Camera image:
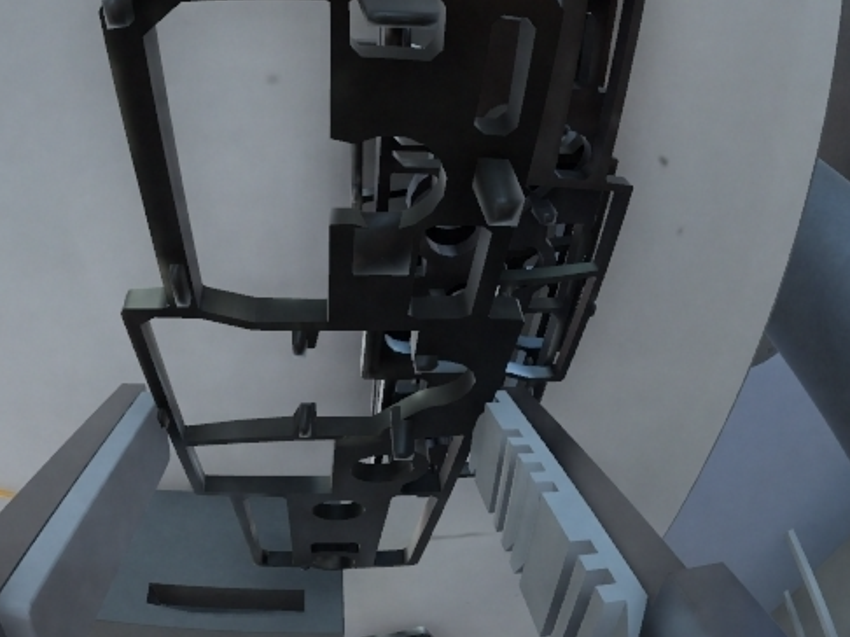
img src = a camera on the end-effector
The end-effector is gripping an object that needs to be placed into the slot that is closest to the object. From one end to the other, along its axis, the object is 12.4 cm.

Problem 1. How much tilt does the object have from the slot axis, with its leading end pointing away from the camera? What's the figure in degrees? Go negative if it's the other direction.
9
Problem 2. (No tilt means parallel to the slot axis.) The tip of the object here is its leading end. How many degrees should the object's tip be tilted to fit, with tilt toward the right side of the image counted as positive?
-2°
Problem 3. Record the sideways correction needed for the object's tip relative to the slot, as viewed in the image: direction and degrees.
Left, 2°
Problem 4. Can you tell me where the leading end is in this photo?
x=336, y=563
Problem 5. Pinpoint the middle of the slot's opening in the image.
x=224, y=601
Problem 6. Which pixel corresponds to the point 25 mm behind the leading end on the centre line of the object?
x=339, y=526
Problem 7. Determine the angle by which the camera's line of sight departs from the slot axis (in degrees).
24
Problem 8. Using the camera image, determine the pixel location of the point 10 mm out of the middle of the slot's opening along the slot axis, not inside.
x=219, y=585
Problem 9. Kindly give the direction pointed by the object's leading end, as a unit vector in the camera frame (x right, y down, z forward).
[0.03, 0.62, 0.78]
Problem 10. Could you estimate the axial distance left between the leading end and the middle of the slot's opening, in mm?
17.5
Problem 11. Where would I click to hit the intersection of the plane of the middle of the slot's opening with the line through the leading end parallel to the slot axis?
x=333, y=592
